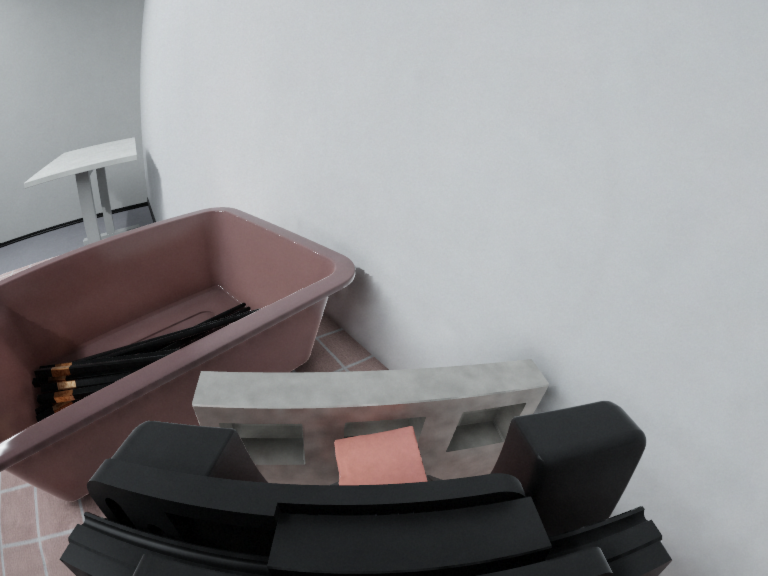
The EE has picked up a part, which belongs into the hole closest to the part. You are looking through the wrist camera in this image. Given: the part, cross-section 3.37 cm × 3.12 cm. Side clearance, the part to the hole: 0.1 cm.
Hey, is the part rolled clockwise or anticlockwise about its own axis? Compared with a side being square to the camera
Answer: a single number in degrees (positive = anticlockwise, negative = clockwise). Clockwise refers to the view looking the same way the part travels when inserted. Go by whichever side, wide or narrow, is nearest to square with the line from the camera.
1
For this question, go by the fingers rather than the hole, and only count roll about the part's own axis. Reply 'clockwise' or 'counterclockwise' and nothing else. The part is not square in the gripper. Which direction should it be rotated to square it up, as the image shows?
clockwise
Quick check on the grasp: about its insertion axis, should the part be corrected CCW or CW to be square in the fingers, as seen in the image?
CW
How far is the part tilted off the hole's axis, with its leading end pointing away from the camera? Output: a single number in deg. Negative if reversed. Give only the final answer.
-5
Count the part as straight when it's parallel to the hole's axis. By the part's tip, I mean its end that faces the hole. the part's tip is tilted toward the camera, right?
yes
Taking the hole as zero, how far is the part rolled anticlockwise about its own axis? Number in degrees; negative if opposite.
13
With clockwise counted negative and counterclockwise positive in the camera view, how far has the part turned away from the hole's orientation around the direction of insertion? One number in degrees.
+13°
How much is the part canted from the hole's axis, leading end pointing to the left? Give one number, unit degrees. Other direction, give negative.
-1
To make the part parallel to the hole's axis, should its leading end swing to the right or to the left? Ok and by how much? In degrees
left, 1°
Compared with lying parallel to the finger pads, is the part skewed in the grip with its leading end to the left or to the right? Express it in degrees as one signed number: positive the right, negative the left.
-8
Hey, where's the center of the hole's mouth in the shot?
[382, 441]
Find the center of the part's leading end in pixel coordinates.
[376, 448]
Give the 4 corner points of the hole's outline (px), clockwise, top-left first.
[344, 422], [426, 416], [413, 456], [342, 462]
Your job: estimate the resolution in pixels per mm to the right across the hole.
2.2
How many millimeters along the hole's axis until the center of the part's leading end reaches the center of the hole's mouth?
3.3 mm
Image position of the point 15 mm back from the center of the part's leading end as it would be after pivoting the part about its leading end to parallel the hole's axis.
[382, 476]
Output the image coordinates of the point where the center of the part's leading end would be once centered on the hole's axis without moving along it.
[383, 447]
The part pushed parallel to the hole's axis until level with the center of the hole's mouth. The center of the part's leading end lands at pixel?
[375, 442]
